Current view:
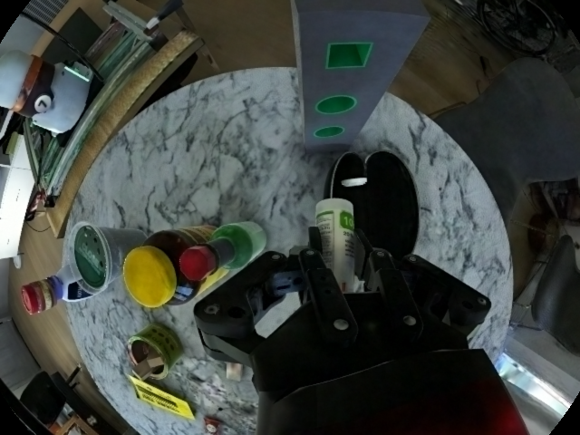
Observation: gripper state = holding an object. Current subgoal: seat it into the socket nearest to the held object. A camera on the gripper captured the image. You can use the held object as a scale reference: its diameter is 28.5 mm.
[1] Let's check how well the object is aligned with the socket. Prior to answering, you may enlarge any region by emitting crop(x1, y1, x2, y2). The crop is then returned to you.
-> crop(200, 20, 460, 280)
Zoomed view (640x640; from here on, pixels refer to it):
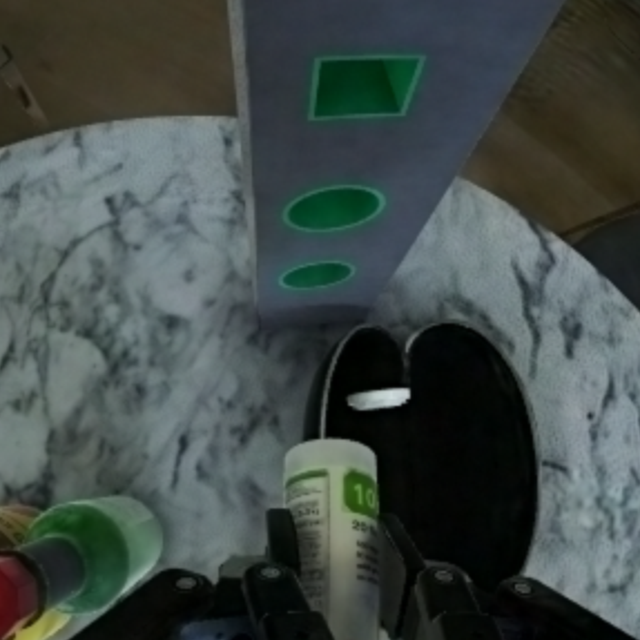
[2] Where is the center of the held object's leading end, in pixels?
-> [330, 460]
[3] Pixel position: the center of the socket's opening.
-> [333, 210]
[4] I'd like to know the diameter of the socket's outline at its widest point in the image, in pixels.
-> 92 px
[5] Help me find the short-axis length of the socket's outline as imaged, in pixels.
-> 38 px
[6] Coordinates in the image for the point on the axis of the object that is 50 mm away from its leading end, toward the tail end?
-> [329, 620]
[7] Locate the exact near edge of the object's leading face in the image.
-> [327, 438]
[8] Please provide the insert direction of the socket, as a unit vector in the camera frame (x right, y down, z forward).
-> [-0.13, -0.99, -0.01]
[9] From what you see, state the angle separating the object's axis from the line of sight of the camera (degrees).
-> 63°
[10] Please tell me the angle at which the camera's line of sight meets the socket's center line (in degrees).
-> 65°
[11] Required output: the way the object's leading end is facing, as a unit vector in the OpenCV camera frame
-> [0.07, -0.91, 0.40]
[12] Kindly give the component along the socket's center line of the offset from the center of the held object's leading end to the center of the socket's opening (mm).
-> 80.1 mm
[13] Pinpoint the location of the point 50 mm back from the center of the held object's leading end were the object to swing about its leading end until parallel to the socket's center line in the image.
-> [348, 616]
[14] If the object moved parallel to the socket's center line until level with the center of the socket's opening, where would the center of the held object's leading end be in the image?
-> [291, 221]
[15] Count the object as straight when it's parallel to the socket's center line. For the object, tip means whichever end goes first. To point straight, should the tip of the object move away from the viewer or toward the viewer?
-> toward
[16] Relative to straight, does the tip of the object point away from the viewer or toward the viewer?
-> away
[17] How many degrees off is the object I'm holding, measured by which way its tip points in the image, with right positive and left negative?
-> 5°
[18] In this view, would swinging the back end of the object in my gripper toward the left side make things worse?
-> Yes
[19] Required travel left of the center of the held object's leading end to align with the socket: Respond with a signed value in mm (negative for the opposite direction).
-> -14.5
